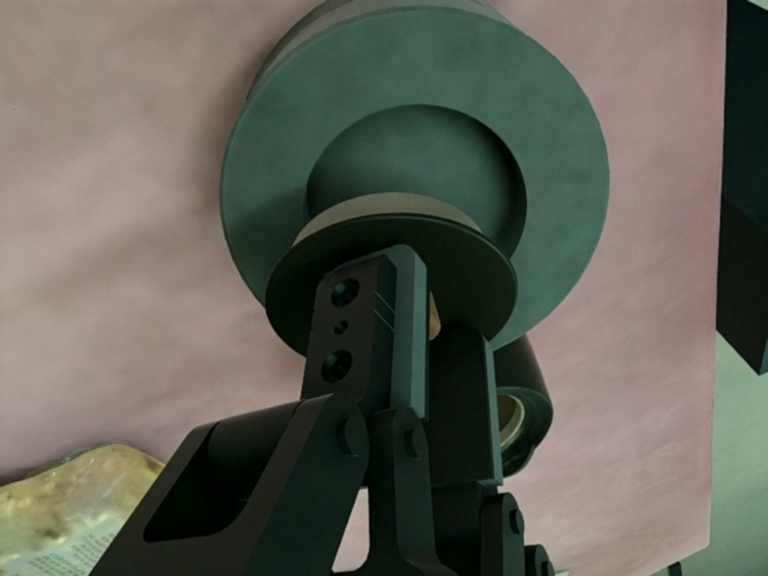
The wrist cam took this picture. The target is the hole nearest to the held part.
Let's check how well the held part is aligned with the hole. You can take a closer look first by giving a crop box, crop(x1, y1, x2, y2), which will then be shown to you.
crop(180, 40, 620, 480)
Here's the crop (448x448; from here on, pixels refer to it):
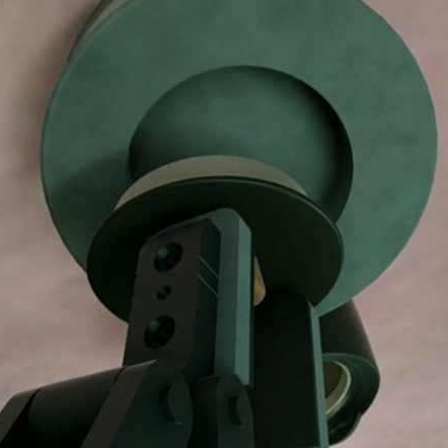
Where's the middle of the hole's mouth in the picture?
[239, 180]
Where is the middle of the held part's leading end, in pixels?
[212, 230]
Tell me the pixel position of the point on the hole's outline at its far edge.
[247, 275]
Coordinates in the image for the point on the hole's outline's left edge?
[126, 192]
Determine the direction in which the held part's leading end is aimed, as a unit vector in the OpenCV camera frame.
[-0.05, -0.77, 0.64]
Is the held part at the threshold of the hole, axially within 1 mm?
No
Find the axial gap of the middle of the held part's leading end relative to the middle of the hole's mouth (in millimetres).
18
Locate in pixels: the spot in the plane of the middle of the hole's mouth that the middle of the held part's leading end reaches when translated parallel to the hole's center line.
[211, 199]
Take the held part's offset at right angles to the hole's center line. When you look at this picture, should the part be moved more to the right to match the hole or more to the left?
right
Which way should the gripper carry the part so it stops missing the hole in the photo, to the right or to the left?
It should carry it to the right.
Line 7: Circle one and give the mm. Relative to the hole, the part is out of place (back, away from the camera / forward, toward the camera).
Back, away from the camera, 5 mm
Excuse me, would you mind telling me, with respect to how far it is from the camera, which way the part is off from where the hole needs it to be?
Too far from the camera
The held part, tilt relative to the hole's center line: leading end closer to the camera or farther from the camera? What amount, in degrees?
19° closer
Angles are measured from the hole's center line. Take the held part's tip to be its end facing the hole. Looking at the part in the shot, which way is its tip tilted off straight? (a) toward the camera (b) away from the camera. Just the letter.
a
